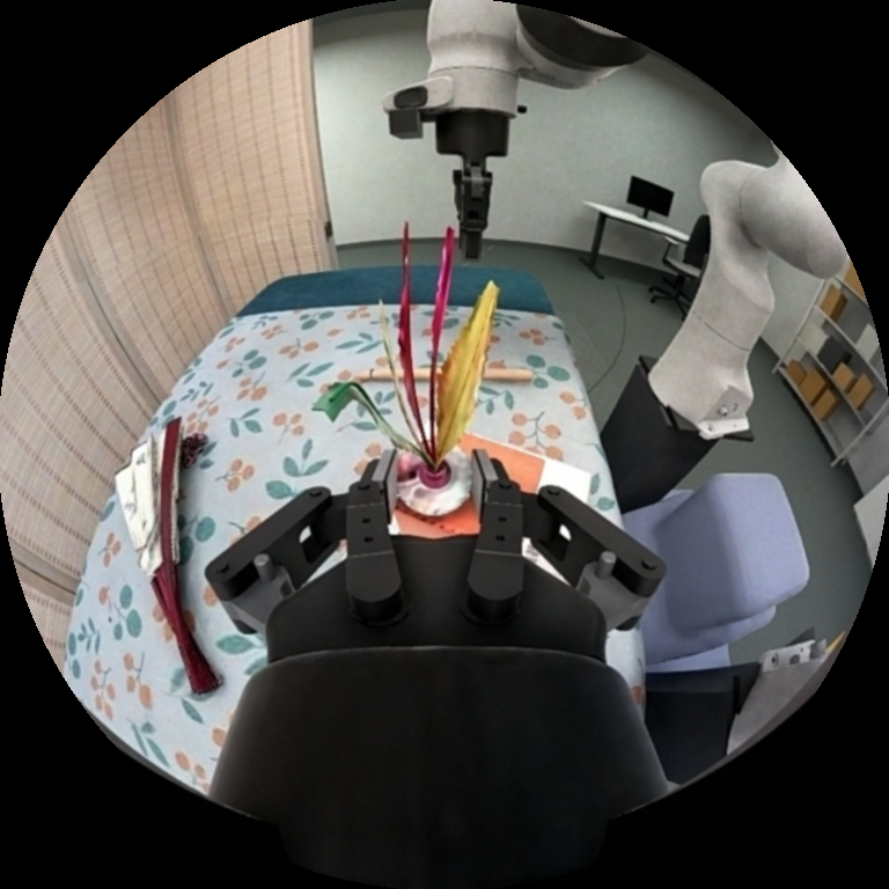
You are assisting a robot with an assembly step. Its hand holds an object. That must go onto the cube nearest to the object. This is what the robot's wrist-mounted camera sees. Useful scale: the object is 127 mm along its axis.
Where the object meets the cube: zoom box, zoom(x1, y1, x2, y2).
zoom(180, 120, 700, 640)
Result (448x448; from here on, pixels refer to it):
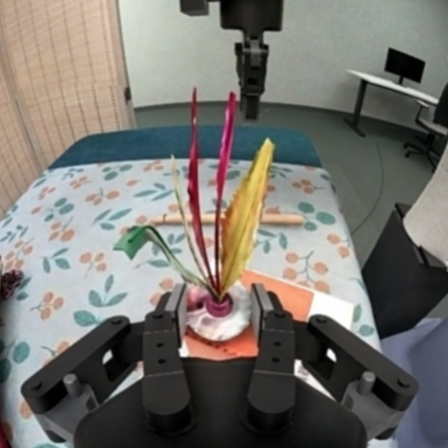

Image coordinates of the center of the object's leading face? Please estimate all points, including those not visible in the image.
(220, 311)

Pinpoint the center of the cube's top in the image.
(253, 312)

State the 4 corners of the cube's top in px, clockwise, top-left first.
(224, 260), (315, 291), (288, 377), (180, 333)

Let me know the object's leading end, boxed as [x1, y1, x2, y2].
[190, 283, 251, 341]

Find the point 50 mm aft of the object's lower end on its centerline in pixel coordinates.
(220, 272)

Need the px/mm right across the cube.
1.5

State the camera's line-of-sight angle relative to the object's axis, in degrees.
21°

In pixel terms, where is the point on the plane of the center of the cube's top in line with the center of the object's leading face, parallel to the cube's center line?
(221, 319)

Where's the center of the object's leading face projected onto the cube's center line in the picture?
(254, 304)

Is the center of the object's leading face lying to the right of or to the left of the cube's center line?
Left

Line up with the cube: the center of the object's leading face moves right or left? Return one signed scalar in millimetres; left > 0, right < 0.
-21.0

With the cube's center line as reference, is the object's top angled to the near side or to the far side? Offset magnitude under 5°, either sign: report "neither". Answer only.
Near side

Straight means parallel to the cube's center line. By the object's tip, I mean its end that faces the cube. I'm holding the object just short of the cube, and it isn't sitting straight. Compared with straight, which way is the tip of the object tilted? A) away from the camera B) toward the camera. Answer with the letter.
A

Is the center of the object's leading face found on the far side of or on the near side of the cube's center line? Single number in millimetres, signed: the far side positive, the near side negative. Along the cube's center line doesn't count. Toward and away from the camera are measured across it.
-7.0

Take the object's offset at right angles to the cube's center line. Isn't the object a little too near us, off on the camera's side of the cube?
Yes

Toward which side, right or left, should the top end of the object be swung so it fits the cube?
left

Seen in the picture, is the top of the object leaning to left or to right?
right

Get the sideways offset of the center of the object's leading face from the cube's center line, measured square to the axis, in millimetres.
22.1 mm
